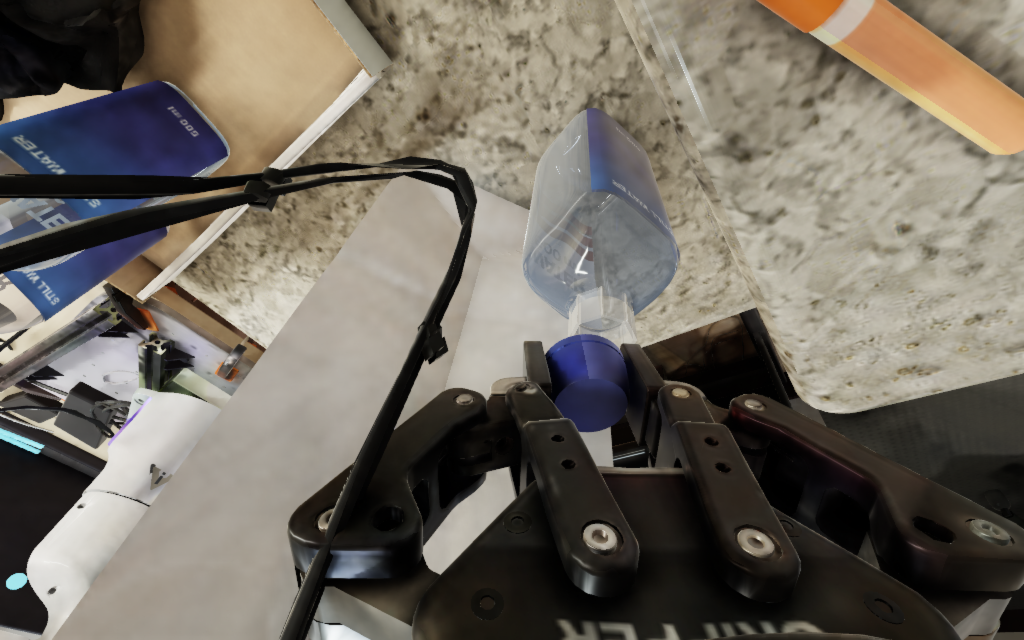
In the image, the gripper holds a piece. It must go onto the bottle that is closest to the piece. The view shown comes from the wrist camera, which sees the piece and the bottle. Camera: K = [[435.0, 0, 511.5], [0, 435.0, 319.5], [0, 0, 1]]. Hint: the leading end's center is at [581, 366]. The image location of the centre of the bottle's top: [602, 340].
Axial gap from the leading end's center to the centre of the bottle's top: 9 mm
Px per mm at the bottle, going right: 2.6
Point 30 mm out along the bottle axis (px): [604, 402]
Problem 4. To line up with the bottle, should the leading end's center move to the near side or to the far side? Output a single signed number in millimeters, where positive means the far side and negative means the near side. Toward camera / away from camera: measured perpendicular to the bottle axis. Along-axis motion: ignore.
-5
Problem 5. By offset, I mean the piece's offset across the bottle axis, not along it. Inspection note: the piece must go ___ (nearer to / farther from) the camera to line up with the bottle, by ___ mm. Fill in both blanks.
Nearer to, 5 mm
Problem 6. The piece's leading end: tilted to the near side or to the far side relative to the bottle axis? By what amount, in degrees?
Far side, 7.9°
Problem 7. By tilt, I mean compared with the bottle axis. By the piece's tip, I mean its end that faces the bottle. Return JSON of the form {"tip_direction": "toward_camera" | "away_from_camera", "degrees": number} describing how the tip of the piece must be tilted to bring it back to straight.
{"tip_direction": "toward_camera", "degrees": 7.9}
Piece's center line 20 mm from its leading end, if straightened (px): [581, 409]
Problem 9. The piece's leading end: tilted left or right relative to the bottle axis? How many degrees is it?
Left, 8.2°
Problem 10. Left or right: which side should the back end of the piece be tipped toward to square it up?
Left
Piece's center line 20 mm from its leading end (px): [589, 403]
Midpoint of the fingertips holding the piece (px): [579, 366]
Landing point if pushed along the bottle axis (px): [582, 349]
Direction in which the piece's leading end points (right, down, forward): [0.00, -0.55, 0.84]
